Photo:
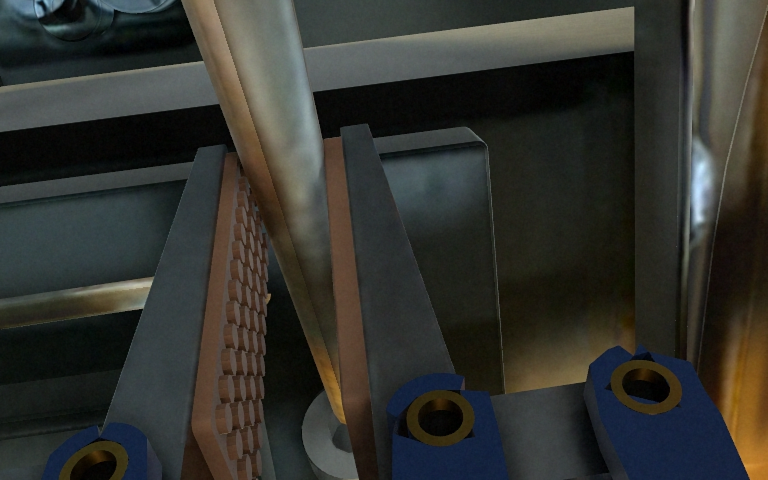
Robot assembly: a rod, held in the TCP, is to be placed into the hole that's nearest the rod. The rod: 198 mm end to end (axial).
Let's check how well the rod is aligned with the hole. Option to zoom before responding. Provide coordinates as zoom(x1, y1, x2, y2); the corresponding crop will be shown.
zoom(280, 330, 430, 480)
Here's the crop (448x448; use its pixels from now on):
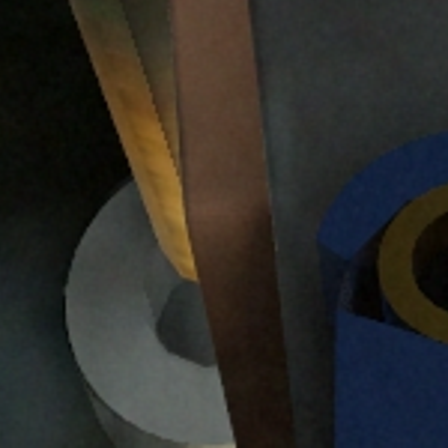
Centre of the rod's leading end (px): (225, 222)
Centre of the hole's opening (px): (218, 291)
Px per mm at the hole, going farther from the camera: 10.0
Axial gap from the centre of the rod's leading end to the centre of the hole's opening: 4.7 mm
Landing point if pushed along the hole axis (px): (229, 242)

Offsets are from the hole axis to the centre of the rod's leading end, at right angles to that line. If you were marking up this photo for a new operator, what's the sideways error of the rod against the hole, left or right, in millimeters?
Right, 2.2 mm

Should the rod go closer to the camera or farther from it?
Closer

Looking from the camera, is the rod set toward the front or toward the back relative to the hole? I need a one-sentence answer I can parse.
It is set toward the back.
